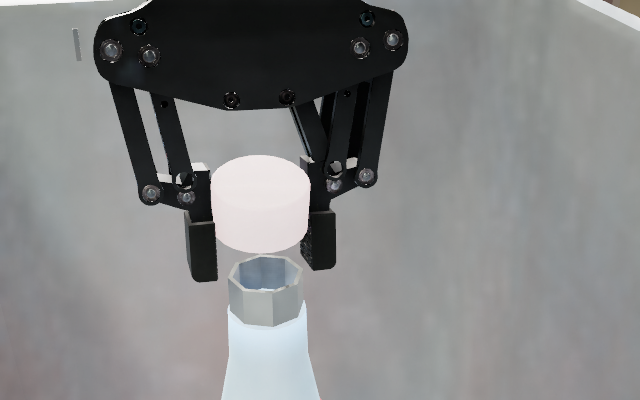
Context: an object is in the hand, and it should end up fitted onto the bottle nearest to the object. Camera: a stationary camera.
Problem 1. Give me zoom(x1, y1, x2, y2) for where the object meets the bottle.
zoom(160, 110, 390, 340)
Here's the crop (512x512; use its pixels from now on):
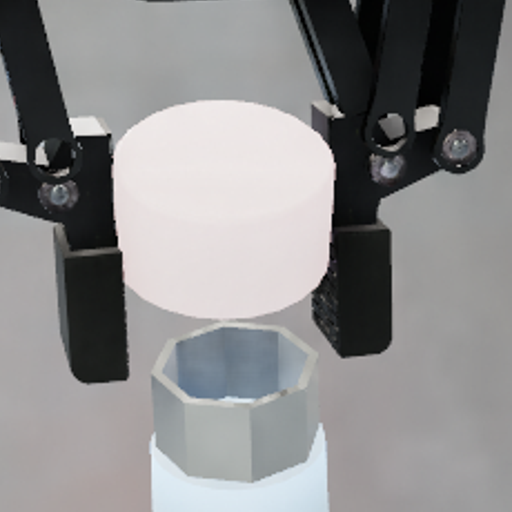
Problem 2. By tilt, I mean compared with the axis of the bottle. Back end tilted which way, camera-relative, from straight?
Toward the camera.
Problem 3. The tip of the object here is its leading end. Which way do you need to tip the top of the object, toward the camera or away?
away
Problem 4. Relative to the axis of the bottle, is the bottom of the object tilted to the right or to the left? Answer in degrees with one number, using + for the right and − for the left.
-3
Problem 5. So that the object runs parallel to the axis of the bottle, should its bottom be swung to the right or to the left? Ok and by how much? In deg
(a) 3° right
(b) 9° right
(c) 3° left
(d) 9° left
a
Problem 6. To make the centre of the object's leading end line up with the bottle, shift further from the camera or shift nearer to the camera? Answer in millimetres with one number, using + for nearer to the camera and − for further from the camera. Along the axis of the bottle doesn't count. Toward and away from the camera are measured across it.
-4.2
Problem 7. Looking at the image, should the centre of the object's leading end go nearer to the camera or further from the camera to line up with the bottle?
Further
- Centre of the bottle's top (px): (235, 363)
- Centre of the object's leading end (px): (221, 251)
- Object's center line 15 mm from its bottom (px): (224, 162)
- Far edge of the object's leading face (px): (220, 189)
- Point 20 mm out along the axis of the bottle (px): (231, 242)
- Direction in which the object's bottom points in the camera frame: [-0.06, 0.82, 0.58]
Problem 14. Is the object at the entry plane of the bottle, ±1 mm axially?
No
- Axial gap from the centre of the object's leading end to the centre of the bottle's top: 20.8 mm
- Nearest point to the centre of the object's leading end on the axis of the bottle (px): (231, 237)
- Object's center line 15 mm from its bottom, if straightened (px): (218, 154)
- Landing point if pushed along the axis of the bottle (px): (226, 378)
